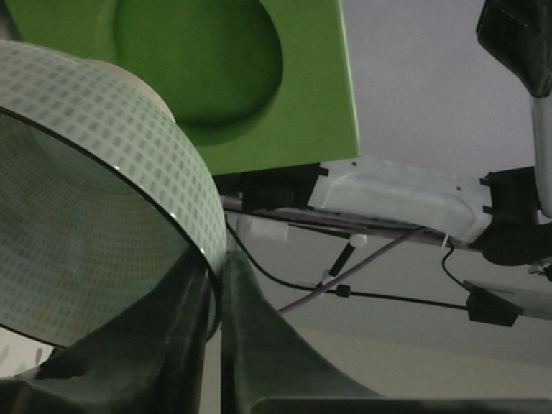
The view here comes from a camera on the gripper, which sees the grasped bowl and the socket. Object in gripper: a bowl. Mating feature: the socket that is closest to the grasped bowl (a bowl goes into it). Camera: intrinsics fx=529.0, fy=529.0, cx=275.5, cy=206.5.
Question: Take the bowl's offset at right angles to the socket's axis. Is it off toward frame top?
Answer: Yes
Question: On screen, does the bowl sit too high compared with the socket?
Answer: Yes
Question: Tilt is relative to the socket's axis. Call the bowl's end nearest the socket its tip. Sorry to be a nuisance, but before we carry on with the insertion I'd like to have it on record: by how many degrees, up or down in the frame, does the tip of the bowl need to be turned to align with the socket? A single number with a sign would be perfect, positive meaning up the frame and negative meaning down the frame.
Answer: -13°
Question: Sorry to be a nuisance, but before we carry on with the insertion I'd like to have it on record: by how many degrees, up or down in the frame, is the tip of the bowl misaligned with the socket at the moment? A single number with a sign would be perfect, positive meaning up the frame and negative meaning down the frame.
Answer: +13°
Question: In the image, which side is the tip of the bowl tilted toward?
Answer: Right
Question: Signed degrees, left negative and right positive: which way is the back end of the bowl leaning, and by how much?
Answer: -7°
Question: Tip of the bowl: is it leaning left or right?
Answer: Right.
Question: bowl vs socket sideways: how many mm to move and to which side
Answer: 11 mm, right
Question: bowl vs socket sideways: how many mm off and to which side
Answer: 11 mm, left
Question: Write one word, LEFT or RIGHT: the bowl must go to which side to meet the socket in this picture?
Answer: RIGHT
